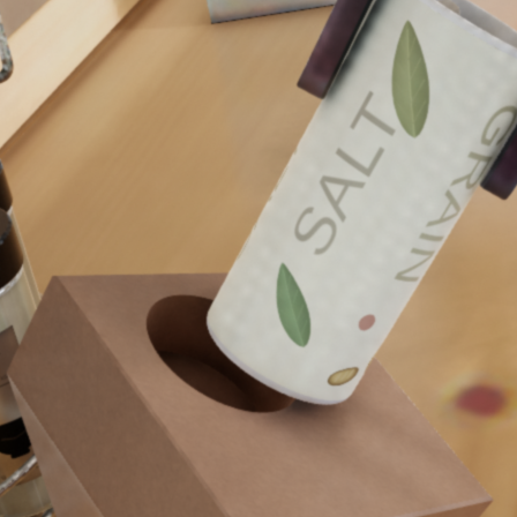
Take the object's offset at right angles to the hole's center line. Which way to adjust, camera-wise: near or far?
Near.

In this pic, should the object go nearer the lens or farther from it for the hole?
Nearer

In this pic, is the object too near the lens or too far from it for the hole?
Too far

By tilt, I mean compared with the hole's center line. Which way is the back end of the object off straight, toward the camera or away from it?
Away from the camera, by 9°.

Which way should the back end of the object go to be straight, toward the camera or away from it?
Toward the camera, by 9°.

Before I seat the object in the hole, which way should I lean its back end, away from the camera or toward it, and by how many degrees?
Toward the camera, by 9 degrees.

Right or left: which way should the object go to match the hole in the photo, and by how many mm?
Left, 11.7 mm

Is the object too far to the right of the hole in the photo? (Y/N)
Y
